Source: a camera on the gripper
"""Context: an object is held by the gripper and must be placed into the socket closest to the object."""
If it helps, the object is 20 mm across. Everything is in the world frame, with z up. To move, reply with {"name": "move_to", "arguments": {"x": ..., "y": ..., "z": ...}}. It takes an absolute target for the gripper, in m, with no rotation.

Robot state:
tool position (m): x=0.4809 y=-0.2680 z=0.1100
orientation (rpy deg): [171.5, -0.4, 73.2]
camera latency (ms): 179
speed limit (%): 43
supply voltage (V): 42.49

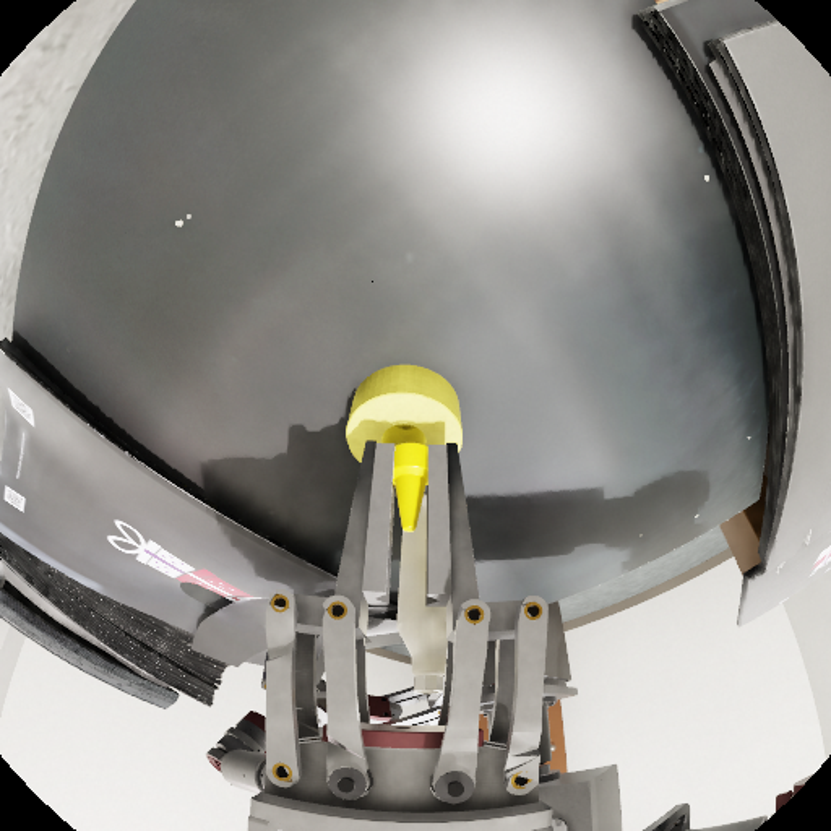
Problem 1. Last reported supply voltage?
42.49 V
